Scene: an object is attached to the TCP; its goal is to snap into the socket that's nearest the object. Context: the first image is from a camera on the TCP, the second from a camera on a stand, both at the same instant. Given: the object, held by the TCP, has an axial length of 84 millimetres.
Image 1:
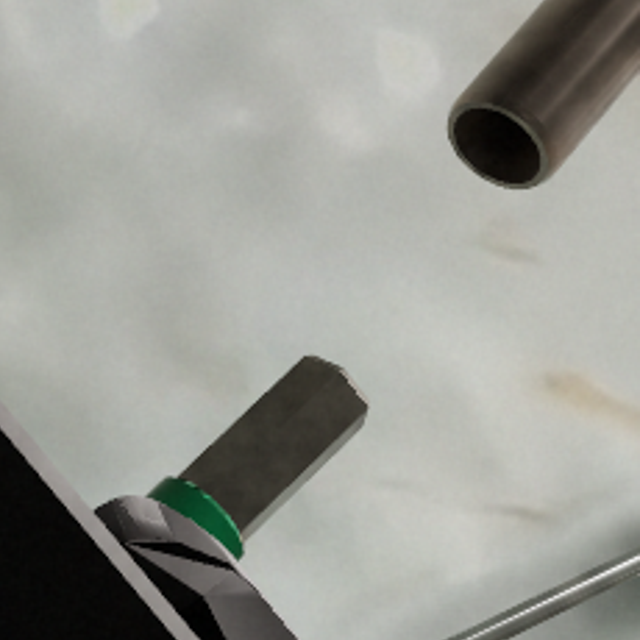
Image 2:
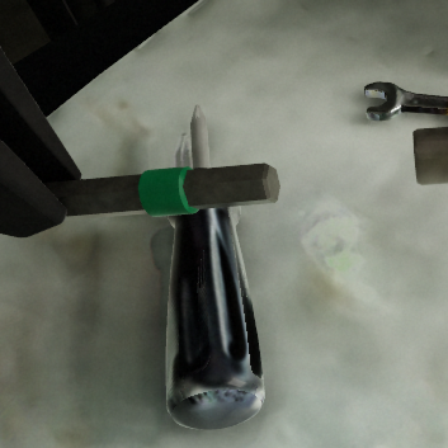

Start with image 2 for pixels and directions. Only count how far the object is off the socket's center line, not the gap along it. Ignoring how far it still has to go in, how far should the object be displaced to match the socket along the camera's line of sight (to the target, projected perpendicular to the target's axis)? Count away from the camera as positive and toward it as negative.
+2.3 mm

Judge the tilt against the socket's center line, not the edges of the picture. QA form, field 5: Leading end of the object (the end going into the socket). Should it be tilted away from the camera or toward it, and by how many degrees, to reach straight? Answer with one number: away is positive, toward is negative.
6.5°

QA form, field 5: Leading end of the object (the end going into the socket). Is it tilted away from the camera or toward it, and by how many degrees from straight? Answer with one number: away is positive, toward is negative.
-6.5°

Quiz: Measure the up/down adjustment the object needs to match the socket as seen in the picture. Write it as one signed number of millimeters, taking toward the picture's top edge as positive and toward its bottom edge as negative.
+3.1 mm

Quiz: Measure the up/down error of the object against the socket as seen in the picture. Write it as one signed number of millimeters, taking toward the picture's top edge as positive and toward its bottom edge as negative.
-3.1 mm

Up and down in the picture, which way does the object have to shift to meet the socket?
Up
